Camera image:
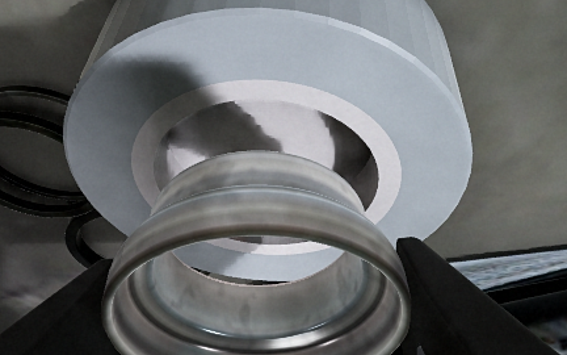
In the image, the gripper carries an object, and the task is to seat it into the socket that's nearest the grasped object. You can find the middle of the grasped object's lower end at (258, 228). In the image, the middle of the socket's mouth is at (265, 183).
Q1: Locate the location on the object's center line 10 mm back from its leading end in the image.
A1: (258, 281)
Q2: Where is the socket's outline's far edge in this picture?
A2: (259, 244)
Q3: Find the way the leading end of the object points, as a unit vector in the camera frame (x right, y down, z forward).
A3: [-0.02, -0.67, 0.74]
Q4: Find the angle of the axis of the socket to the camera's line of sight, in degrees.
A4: 51
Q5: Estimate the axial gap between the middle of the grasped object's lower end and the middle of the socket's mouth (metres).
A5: 0.0136
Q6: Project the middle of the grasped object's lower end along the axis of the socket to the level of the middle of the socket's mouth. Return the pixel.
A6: (264, 163)
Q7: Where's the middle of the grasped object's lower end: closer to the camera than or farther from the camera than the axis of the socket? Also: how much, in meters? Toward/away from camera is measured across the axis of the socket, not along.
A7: 0.0053 m closer
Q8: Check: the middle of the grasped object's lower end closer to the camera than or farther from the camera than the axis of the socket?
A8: closer
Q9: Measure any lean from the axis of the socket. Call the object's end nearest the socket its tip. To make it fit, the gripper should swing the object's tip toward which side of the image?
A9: Right
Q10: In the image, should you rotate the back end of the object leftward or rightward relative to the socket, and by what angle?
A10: Leftward, 4°
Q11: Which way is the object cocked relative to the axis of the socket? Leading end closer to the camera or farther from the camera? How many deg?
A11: 6° farther
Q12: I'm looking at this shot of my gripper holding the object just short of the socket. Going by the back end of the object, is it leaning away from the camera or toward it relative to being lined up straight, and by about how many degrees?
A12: Toward the camera, 6°
